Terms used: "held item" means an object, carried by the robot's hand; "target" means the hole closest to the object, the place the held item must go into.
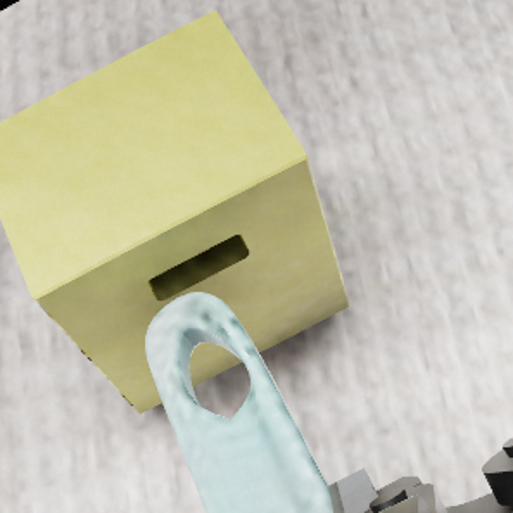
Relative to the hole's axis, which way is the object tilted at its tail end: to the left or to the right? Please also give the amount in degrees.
left, 0.8 degrees
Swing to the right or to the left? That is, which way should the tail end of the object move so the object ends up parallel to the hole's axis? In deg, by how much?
right, 0.8 degrees
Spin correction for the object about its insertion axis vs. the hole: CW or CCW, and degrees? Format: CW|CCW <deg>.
CW 3.5
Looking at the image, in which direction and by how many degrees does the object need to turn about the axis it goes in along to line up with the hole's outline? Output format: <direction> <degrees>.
clockwise 3.5
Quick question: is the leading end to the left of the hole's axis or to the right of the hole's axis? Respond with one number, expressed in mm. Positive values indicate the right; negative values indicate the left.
-6.4
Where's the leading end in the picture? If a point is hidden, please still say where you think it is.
(180, 306)
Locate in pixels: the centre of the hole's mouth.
(199, 268)
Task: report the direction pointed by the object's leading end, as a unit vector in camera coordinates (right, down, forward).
[-0.37, -0.81, 0.46]
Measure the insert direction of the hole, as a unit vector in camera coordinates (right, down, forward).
[-0.39, -0.81, 0.45]
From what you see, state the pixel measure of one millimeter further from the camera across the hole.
2.6
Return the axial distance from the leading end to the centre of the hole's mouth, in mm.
6.3 mm
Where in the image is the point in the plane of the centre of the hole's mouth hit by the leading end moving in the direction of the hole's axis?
(168, 281)
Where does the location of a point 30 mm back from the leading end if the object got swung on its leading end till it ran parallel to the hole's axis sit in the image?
(245, 439)
